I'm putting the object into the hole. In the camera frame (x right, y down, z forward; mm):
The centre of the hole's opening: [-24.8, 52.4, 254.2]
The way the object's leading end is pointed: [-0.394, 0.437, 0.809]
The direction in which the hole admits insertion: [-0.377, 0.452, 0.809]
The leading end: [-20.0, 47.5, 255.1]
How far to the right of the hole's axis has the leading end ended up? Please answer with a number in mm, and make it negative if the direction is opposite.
3.9
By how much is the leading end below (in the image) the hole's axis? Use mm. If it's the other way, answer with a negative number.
-4.7
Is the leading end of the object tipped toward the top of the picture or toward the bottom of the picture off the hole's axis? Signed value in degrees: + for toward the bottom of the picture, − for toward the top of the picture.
-0.8
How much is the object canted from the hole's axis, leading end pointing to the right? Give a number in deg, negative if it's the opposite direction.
-1.1
